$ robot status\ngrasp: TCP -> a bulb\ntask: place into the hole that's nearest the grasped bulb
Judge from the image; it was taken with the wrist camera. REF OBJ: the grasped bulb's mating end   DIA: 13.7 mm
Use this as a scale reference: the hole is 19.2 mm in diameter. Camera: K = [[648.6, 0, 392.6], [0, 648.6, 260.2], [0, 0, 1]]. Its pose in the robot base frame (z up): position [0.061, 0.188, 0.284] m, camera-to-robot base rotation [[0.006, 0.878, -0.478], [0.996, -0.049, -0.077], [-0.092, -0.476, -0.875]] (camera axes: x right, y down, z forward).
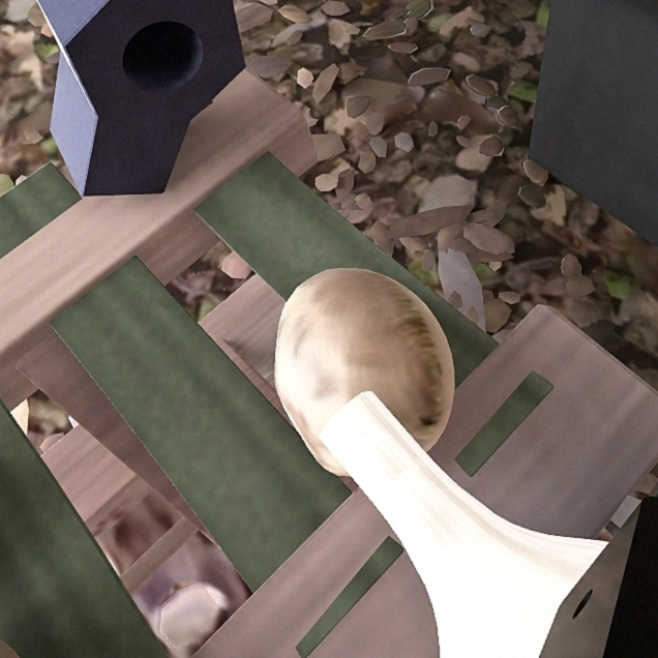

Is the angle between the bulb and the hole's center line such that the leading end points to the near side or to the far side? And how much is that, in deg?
11.5° to the near side
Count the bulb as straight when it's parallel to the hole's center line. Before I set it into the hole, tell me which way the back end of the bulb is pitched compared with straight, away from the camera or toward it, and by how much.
Away from the camera by 11.5°
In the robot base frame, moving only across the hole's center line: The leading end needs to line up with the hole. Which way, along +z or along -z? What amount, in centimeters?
0.23 cm -z
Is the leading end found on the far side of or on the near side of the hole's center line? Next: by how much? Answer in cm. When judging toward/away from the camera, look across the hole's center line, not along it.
0.26 cm to the near side
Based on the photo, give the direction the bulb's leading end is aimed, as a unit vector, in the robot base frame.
[-0.74, -0.65, 0.19]
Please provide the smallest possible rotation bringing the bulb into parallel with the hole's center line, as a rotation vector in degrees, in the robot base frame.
[6, -9, -9]
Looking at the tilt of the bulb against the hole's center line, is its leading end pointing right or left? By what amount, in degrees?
8.8° left
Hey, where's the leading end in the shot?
(343, 411)
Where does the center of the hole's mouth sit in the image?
(164, 58)
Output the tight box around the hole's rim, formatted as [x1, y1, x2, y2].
[122, 21, 203, 92]
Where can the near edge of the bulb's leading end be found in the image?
(340, 407)
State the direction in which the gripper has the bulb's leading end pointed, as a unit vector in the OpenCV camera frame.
[-0.67, -0.70, 0.24]
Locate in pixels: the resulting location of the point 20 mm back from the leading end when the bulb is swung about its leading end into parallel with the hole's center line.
(409, 520)
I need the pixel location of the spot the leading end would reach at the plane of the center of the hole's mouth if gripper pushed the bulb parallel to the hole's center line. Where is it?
(132, 64)
